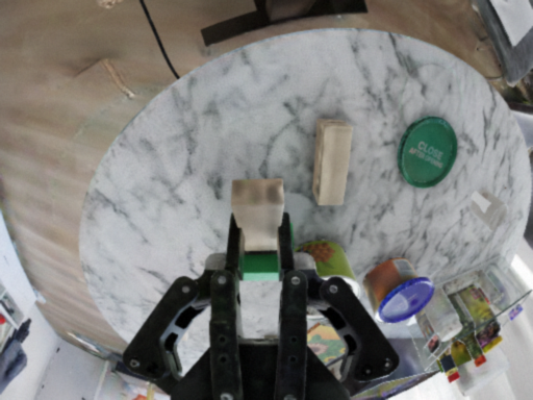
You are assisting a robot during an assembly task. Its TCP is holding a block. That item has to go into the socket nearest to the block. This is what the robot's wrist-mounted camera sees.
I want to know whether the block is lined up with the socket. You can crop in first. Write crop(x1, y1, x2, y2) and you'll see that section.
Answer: crop(200, 170, 310, 280)
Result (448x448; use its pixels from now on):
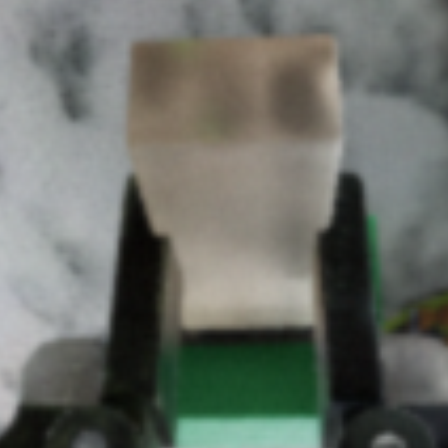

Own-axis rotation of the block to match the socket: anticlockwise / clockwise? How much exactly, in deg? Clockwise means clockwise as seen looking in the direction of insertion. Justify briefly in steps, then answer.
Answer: Across its leading end, its midline runs from (182, 293) to (313, 289)
Matched to the socket, that would run from (182, 292) to (314, 290)
So it's rolled about 1° anticlockwise
So: Clockwise, 1°

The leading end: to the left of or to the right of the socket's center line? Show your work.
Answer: Leading end at (247, 291), socket at (260, 291)
Gap along the axis ≈ 0.9 mm
Pushed straight in, it lands at (248, 293)
Its miss has a component of 12.1 px to the left
Scale that way ≈ 5.26 px/mm
Offset = 12.1 / 5.26 = 2.3 mm
So: Left

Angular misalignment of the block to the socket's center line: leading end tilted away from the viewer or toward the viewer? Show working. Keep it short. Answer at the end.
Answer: If it were straight, the block would be seen about 16° from end-on
It's seen about 18° from end-on
Its back end leans 18 - 16 = 2° away from the viewer, so its leading end points toward the viewer
So: Toward

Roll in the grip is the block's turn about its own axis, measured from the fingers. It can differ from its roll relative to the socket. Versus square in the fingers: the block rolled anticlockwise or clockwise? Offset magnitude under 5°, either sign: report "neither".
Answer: neither

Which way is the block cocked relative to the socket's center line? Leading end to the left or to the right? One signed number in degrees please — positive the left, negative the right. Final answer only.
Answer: 0
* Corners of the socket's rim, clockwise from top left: (188, 249), (330, 246), (334, 333), (187, 336)
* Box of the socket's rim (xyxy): [187, 246, 334, 336]
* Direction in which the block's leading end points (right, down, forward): [0.00, 0.48, 0.88]
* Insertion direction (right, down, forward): [0.00, 0.44, 0.90]
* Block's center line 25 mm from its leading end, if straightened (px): (244, 251)
